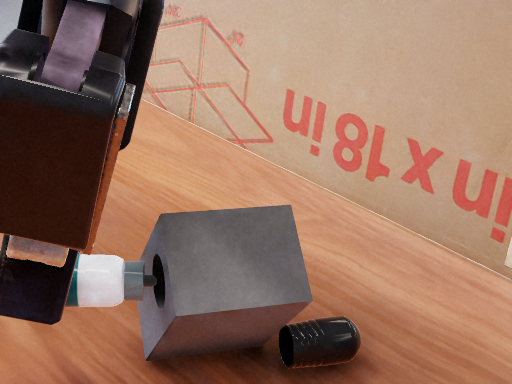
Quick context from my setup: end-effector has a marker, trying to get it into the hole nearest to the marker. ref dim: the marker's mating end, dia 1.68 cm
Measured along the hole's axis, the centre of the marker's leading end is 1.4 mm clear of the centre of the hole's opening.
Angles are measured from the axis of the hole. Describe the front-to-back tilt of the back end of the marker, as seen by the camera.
Leaning away from the camera
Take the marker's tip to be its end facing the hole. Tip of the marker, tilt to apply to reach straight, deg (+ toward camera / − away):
-14°
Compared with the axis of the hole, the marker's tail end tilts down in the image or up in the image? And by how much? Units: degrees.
6 degrees up
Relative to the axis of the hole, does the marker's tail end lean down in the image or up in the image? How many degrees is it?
6 degrees up
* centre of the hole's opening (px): (158, 281)
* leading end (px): (156, 280)
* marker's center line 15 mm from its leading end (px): (109, 280)
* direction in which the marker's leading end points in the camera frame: [1.00, 0.01, 0.08]
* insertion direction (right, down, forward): [0.94, -0.06, 0.34]
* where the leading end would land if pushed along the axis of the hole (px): (161, 280)
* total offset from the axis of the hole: 3.8 mm
